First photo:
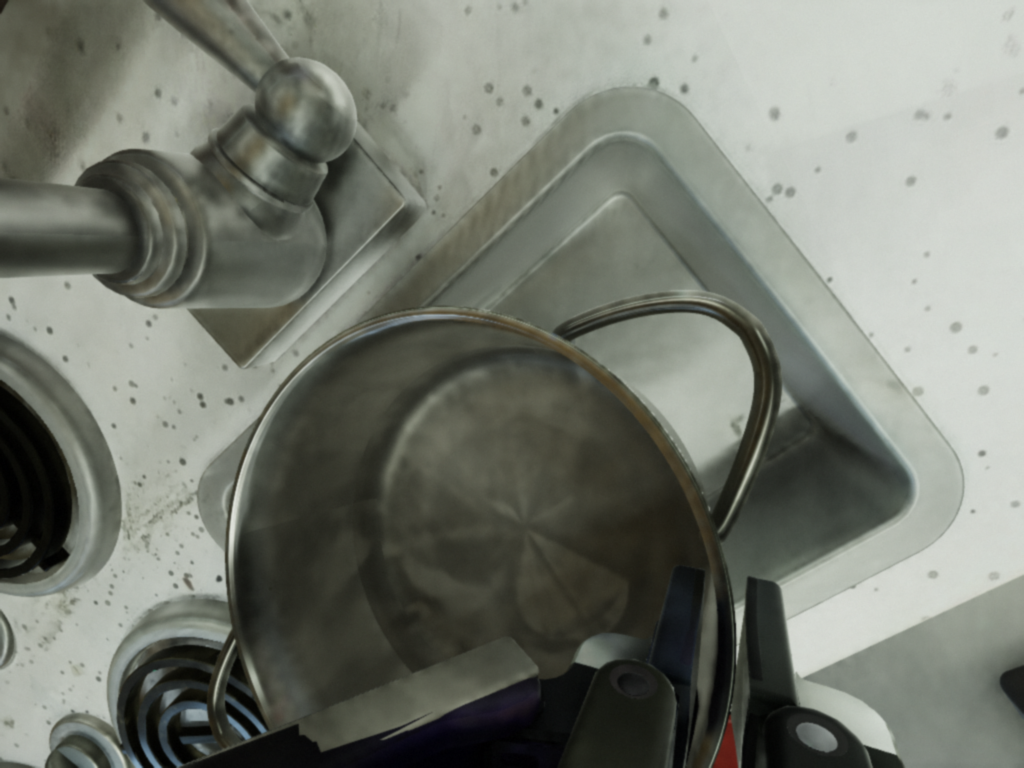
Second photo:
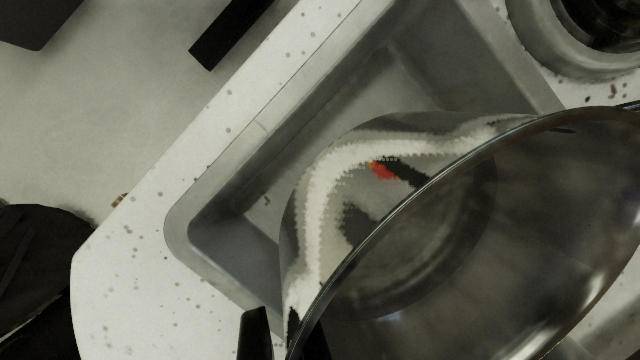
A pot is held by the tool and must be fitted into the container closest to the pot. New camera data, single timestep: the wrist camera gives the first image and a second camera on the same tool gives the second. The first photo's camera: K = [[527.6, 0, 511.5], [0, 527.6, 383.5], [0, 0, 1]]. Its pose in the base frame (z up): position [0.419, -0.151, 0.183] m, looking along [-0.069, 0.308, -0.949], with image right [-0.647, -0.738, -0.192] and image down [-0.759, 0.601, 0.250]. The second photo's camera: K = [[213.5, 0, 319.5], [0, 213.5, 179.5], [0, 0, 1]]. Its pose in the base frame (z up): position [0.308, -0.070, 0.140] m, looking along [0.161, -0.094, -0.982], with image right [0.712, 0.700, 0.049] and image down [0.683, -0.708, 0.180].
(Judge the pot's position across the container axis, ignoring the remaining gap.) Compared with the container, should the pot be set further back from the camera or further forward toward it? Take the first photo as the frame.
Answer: Further back
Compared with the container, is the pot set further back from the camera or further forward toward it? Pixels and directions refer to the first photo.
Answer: Further forward
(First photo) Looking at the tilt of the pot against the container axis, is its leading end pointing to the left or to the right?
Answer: Right
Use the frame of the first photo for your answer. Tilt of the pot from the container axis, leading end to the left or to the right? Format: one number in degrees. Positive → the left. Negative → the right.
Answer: -16
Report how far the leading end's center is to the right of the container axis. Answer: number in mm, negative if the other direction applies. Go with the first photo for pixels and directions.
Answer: 4.1
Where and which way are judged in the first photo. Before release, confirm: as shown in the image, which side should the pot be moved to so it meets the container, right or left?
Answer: Left
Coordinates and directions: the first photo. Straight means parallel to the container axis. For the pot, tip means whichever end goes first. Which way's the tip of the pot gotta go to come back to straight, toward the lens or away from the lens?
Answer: Toward
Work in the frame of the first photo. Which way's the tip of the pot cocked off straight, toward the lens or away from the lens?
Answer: Away
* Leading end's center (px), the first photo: [526, 526]
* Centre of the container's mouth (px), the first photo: [522, 502]
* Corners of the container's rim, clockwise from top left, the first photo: [213, 504], [629, 113], [935, 499], [451, 761]
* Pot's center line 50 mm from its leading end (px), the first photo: [450, 576]
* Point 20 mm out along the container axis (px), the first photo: [512, 528]
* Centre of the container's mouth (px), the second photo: [378, 197]
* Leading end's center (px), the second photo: [382, 218]
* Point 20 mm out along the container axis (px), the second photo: [389, 206]
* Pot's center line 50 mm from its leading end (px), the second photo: [458, 295]
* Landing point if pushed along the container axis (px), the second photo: [369, 205]
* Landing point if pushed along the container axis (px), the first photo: [537, 491]
